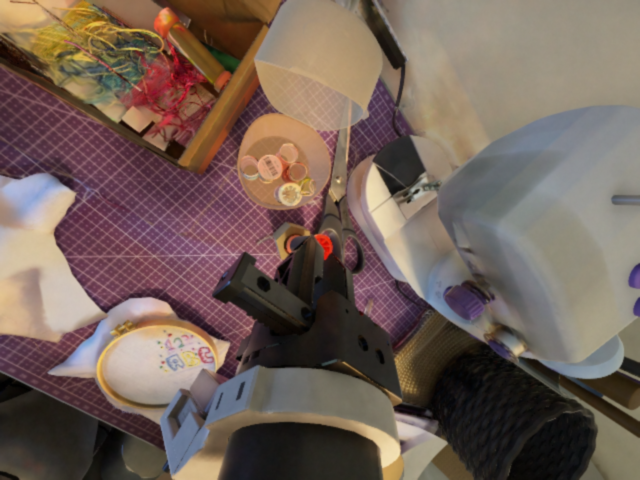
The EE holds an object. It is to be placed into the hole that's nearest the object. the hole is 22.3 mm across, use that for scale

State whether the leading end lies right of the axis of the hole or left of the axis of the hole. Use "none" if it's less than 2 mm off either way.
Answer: none
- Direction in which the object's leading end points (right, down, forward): [-0.42, 0.00, 0.91]
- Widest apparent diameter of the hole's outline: 24 px
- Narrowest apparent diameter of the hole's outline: 23 px
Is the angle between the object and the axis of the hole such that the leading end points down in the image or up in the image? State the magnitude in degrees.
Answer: Hard to tell from this view: probably between 12° up and 32° down. A closer look or another angle would help.
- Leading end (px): (296, 245)
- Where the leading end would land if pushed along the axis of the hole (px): (295, 244)
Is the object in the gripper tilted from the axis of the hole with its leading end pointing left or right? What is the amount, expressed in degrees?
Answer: Unclear from this view: probably between 17° left and 28° right. I'd look again from closer, or from another side.
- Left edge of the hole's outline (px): (283, 245)
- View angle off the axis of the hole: 15°
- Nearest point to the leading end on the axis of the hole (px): (296, 245)
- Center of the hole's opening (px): (295, 245)
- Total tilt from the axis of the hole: 14°
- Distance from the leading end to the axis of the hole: 0.4 mm
